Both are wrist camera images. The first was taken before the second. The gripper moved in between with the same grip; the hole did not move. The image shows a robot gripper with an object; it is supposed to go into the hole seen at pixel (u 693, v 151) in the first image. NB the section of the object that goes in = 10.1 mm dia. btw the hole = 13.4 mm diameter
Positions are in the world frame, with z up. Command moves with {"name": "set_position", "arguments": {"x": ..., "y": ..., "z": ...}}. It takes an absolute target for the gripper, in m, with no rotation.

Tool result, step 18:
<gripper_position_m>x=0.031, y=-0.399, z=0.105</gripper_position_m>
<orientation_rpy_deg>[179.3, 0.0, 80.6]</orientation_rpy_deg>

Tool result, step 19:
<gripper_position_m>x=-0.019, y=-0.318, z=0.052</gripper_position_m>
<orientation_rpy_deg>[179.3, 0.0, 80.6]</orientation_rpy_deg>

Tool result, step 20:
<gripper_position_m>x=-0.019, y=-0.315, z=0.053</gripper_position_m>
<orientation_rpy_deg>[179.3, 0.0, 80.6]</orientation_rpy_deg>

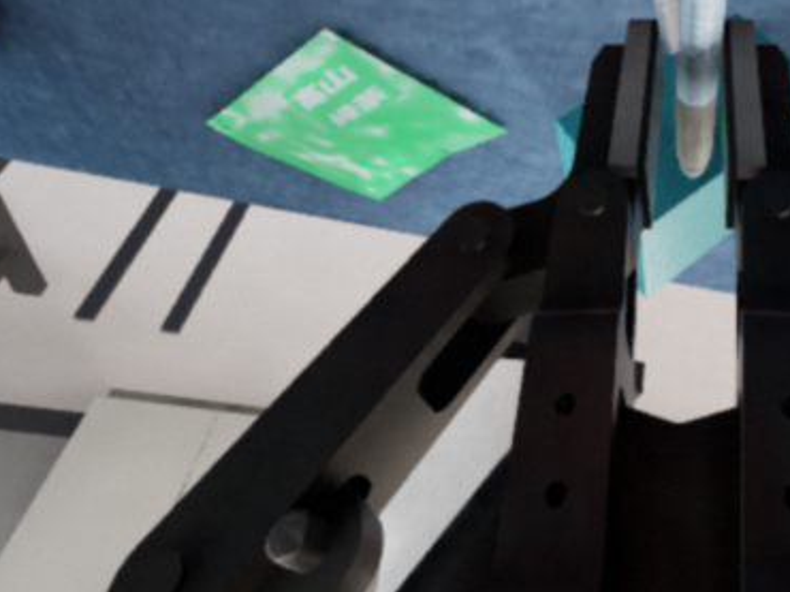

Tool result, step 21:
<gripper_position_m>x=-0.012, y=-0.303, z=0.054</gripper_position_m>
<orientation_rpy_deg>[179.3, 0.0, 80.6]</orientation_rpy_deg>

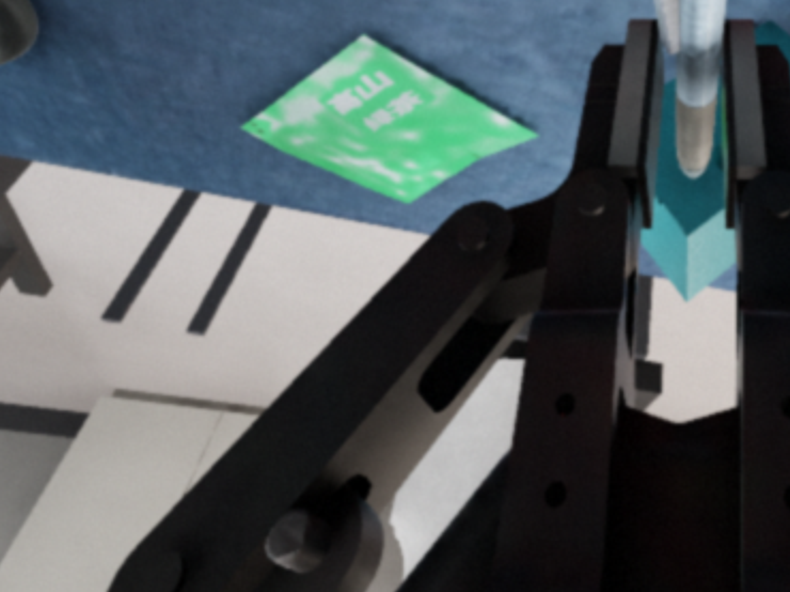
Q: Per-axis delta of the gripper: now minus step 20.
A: x=0.007, y=0.012, z=0.001
